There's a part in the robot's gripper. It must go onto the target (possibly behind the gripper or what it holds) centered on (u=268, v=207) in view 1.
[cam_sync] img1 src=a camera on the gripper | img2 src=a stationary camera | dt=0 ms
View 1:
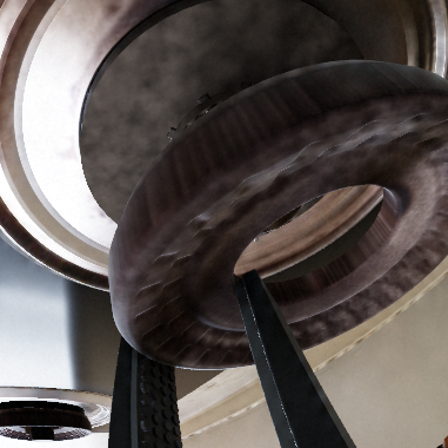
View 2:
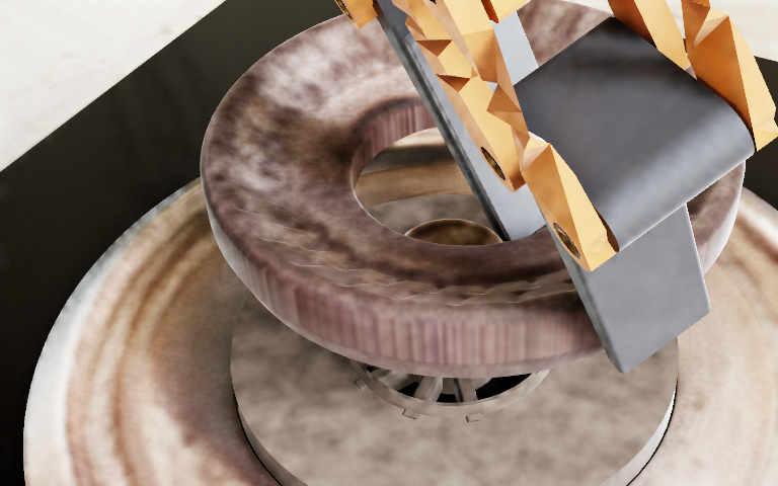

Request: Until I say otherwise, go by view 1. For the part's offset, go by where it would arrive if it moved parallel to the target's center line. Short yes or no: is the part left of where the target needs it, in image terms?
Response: No

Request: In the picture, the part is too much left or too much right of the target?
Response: Too much right

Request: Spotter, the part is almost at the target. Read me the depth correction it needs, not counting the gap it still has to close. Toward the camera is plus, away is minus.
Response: +10 mm

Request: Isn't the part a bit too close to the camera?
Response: No
